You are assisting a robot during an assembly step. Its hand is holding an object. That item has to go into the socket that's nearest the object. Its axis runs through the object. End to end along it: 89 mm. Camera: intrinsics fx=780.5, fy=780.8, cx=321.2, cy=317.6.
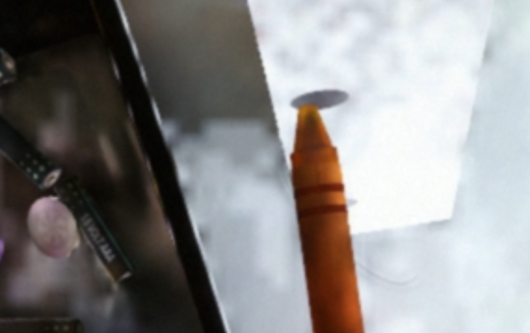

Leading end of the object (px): (307, 105)
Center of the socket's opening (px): (319, 100)
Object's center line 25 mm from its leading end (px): (321, 211)
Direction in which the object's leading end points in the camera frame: [-0.14, -0.99, 0.07]
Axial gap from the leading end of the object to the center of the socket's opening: 3.4 mm
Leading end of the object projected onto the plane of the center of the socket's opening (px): (305, 93)
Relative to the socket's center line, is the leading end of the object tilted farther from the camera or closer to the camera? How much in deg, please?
13.6° closer
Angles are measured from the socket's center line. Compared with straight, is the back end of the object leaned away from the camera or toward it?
Away from the camera
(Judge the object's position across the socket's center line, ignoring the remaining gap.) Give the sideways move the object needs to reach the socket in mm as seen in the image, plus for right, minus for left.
+3.1 mm
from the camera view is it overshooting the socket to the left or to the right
to the left
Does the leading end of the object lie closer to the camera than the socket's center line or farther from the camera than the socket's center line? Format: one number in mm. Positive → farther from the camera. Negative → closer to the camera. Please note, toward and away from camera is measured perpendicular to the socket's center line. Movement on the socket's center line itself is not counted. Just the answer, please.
-3.8
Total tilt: 13.6°
